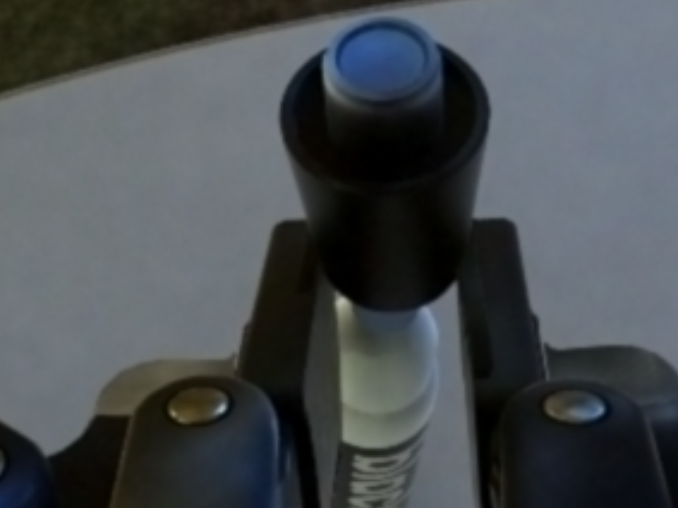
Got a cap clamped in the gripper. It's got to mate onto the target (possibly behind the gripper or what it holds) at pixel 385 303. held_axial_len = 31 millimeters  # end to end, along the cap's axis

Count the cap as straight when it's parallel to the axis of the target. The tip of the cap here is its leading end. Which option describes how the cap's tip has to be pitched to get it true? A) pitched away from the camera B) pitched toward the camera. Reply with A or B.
A

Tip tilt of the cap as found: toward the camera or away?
As found, the tip is tilted 5° toward the camera.

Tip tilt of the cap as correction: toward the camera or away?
As correction, the tip should be tilted 5° away from the camera.

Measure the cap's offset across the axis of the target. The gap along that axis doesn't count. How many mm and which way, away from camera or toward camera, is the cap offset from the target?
2.0 mm toward the camera.

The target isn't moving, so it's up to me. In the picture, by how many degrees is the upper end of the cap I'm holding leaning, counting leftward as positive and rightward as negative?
6°

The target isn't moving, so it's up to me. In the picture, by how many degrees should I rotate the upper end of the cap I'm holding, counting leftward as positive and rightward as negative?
-6°

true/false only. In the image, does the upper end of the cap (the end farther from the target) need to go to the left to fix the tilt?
false
